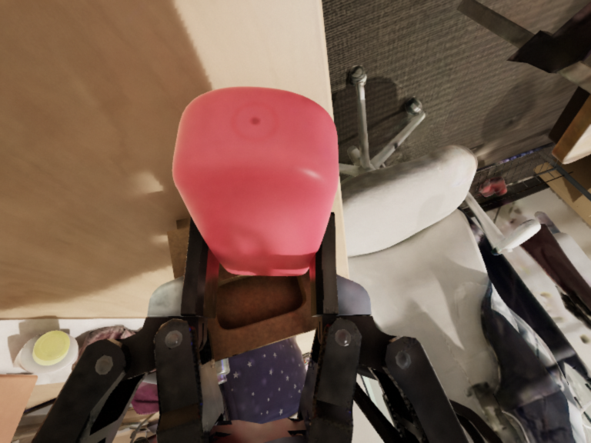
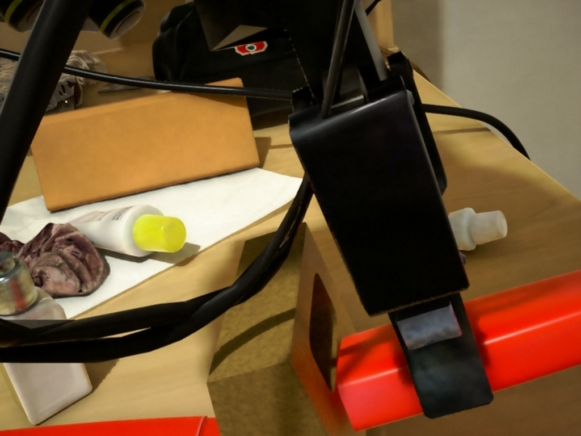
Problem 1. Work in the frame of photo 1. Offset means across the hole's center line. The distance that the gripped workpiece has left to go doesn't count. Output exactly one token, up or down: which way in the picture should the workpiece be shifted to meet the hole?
down

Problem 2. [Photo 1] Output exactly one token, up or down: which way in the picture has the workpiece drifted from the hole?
up

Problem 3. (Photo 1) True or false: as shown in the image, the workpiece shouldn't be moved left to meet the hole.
False

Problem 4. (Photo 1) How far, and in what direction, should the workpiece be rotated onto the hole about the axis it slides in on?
17 degrees counterclockwise

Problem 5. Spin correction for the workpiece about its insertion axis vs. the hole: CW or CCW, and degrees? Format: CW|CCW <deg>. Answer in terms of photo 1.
CCW 17

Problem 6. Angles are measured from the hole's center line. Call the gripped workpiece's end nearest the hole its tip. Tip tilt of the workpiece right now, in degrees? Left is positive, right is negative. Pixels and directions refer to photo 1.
-3°

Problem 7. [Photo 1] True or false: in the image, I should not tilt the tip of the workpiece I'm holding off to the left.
False
